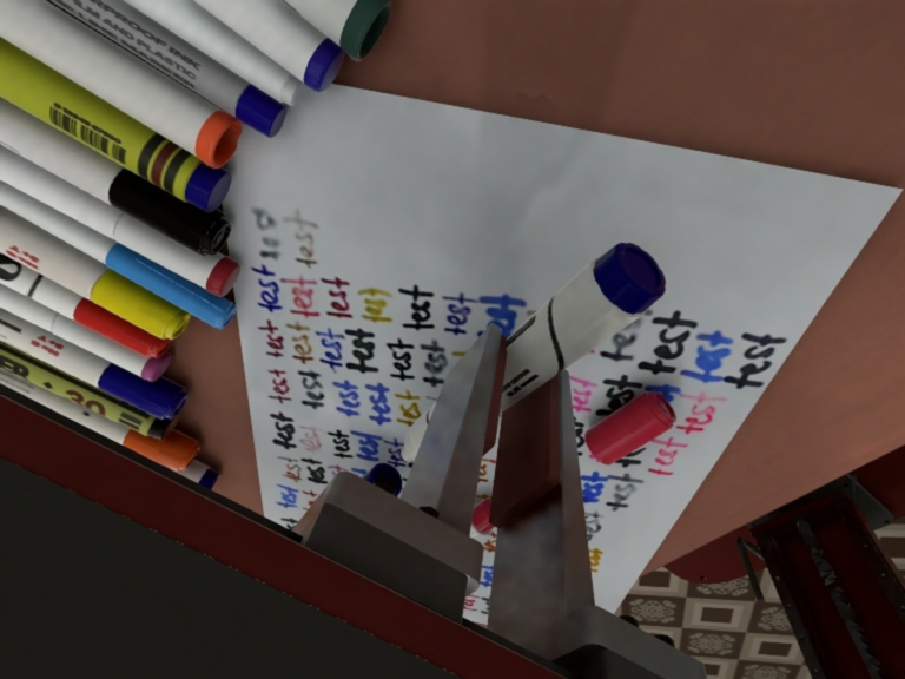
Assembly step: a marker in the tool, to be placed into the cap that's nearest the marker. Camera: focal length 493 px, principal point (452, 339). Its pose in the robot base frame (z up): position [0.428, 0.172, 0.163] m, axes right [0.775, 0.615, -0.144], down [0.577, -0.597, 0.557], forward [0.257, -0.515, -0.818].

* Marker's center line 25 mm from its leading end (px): (426, 439)
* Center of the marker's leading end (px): (401, 459)
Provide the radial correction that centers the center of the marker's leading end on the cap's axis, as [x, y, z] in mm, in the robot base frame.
[3.5, 0.0, -0.3]
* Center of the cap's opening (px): (387, 479)
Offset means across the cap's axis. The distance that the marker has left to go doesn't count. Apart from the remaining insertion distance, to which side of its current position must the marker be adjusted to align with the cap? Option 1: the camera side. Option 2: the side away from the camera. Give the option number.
2
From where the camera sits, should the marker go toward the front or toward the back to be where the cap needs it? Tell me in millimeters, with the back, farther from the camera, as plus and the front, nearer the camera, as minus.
+1.9 mm
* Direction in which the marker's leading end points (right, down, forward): [-0.46, 0.48, 0.75]
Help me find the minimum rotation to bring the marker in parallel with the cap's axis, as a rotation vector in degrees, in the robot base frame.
[-14, 0, -7]
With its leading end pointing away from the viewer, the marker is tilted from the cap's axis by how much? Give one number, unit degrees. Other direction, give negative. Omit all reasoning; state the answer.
16
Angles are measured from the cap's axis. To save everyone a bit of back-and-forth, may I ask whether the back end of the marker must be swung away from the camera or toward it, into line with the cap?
Away
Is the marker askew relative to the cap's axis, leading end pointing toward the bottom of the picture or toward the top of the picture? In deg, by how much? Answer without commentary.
0 degrees
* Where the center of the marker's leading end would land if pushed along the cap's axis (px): (380, 476)
